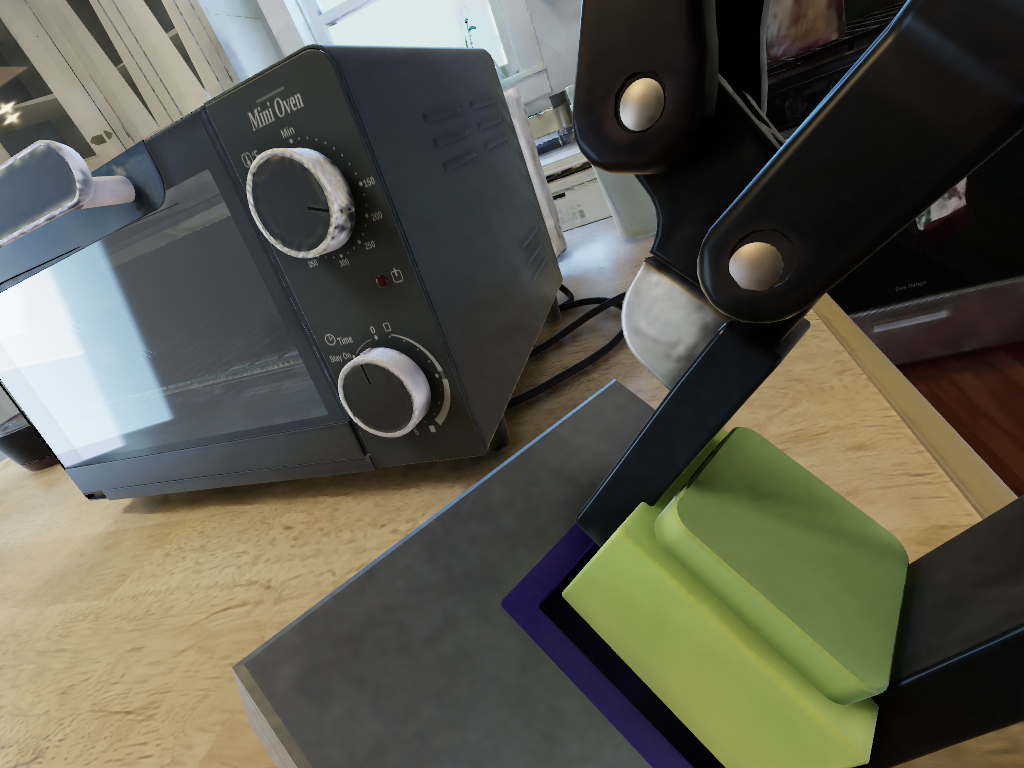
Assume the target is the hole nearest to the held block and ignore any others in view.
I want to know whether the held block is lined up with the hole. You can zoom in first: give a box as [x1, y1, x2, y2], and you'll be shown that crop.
[420, 298, 890, 768]
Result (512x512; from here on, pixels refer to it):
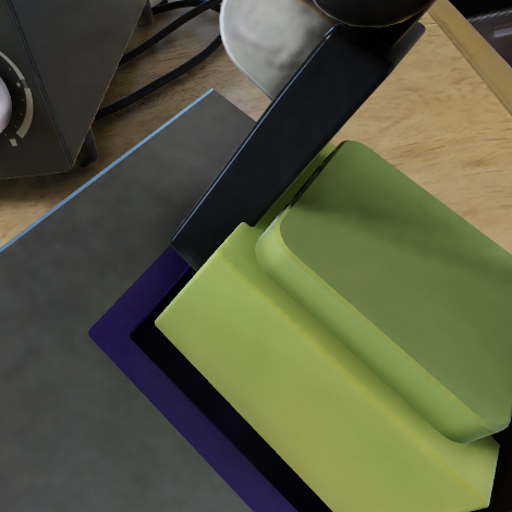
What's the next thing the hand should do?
It's lined up and straight, so guide it straight in.
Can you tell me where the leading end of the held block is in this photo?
[298, 337]
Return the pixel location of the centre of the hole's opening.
[294, 344]
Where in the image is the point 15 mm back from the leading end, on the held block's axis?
[363, 289]
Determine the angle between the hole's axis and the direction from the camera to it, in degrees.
41°
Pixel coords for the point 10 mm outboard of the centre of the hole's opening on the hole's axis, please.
[334, 315]
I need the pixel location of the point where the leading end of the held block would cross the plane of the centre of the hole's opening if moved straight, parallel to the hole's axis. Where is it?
[292, 342]
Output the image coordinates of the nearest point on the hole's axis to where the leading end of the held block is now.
[300, 340]
